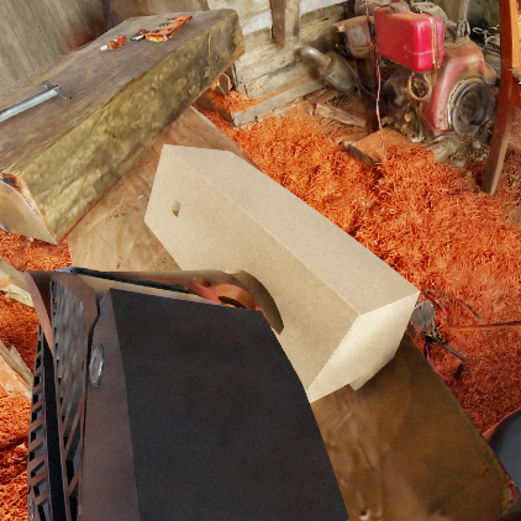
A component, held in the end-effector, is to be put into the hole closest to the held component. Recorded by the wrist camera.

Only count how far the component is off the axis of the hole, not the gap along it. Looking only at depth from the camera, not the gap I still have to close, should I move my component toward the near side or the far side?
Toward the far side.
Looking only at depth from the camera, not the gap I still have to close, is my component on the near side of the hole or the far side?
It's on the near side.
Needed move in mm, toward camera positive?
-5.2 mm
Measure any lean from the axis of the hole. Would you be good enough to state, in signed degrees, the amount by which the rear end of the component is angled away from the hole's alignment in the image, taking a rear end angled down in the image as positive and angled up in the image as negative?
-1.9°
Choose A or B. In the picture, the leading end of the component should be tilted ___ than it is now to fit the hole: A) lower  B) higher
B
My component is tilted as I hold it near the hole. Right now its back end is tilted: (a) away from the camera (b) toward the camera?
b
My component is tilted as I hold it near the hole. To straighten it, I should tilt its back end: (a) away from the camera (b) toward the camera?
a
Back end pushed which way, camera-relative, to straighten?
Away from the camera.
